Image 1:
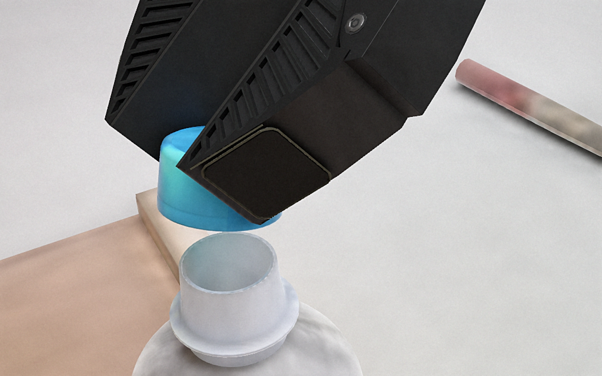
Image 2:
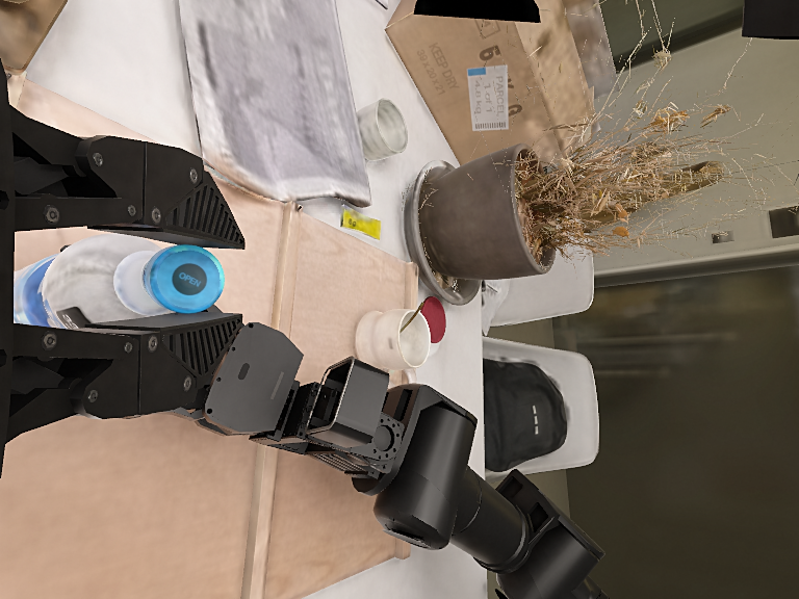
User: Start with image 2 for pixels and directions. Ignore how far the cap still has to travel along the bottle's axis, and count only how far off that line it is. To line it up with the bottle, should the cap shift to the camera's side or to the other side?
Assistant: the other side
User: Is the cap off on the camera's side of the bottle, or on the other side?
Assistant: the camera's side
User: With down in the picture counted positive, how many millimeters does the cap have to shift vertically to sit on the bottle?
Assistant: -1.4 mm
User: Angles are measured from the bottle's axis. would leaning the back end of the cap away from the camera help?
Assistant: yes
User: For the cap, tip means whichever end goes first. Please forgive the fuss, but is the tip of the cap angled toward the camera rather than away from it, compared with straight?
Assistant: No
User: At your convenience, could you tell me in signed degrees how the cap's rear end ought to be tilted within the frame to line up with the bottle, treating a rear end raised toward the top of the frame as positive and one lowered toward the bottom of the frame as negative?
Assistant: +4°
